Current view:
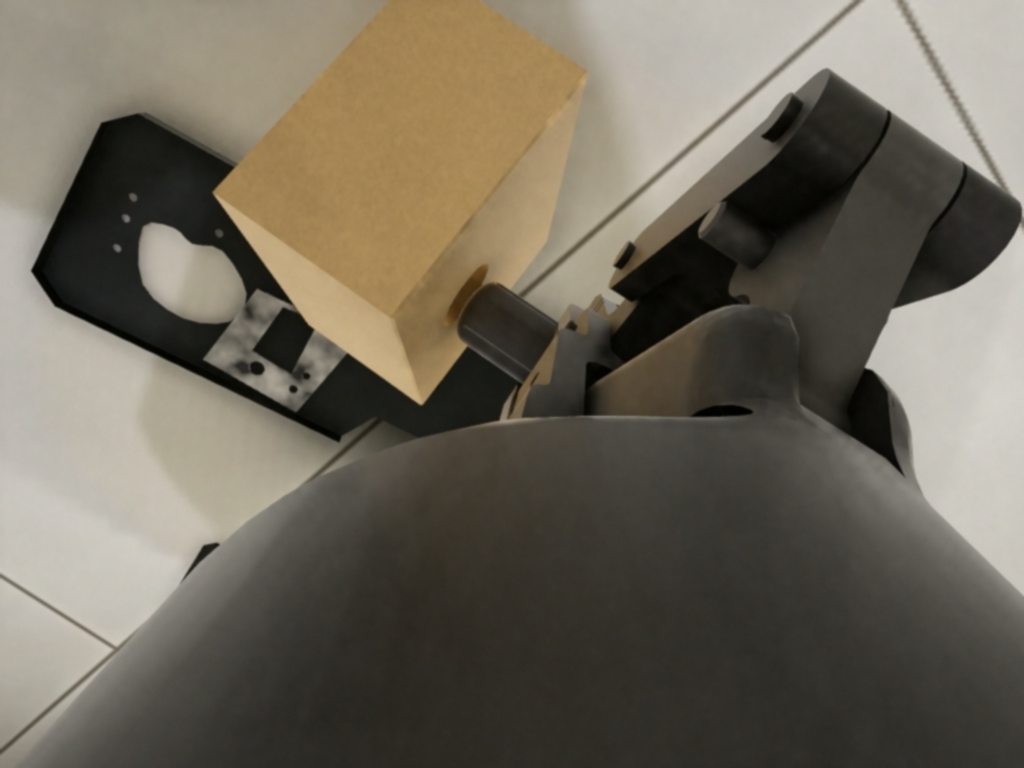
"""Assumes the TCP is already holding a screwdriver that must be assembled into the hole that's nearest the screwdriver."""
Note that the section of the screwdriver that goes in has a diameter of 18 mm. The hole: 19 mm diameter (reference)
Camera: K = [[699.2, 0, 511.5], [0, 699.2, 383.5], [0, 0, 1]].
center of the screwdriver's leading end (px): (470, 305)
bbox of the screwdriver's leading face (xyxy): [452, 279, 488, 331]
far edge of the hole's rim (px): (472, 299)
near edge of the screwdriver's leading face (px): (464, 301)
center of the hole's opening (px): (466, 295)
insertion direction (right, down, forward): [-0.81, -0.57, 0.09]
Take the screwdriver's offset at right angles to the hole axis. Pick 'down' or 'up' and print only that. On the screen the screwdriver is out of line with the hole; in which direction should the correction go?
up
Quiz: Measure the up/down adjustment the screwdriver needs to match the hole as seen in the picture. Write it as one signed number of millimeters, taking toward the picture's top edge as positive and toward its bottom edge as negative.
+1.6 mm
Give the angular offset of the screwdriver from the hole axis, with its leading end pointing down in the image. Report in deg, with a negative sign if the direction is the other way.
0
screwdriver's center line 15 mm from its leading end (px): (518, 337)
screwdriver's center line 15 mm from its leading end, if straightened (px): (517, 338)
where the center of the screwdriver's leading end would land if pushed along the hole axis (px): (466, 302)
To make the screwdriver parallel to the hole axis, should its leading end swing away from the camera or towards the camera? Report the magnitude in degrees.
1° towards
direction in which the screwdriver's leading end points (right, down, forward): [-0.82, -0.57, 0.11]
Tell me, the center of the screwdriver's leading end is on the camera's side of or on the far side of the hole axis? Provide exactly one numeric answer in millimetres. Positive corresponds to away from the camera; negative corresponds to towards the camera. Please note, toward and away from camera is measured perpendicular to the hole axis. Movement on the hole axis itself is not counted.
4.8
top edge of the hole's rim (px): (487, 263)
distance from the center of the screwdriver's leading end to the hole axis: 5.1 mm
